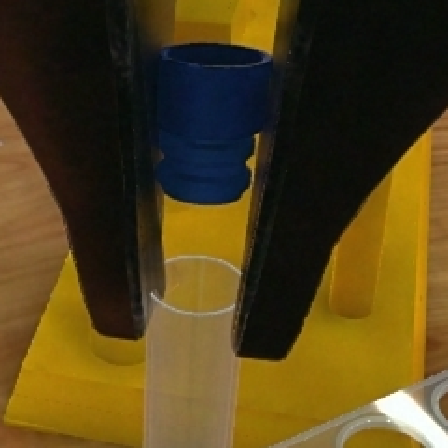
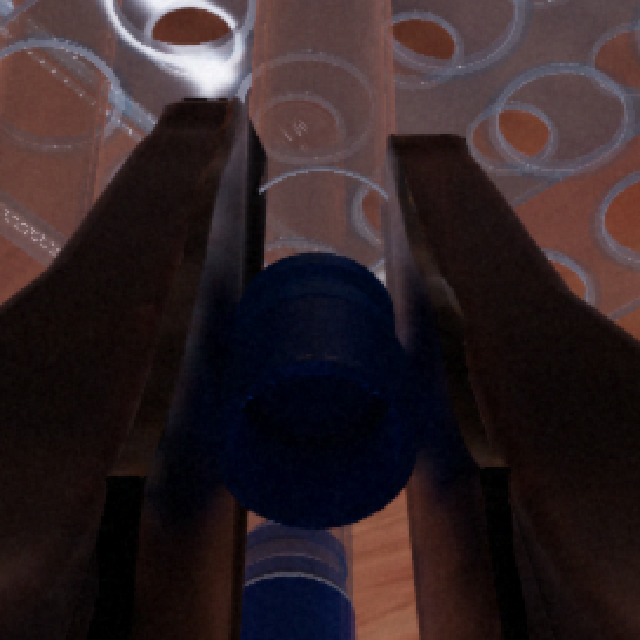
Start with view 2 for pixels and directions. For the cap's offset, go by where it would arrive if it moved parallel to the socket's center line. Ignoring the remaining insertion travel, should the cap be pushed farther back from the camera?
Yes.
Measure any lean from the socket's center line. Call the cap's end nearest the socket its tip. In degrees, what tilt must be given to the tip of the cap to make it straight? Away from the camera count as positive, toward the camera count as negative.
-14°
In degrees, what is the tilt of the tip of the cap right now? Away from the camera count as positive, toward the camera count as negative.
+14°
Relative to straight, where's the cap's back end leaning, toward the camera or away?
It's leaning toward the camera.
